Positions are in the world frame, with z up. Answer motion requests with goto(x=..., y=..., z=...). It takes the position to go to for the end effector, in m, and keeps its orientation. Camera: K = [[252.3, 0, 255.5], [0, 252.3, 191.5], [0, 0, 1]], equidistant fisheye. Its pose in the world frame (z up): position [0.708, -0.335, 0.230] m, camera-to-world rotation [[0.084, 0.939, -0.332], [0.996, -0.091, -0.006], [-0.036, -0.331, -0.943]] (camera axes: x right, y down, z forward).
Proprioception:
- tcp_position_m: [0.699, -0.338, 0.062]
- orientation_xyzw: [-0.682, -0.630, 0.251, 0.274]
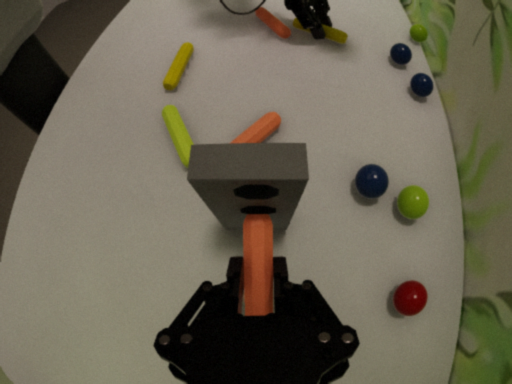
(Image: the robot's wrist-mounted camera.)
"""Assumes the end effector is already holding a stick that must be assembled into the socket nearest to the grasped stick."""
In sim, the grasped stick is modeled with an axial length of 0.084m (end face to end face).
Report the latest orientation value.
[-0.682, -0.630, 0.251, 0.274]
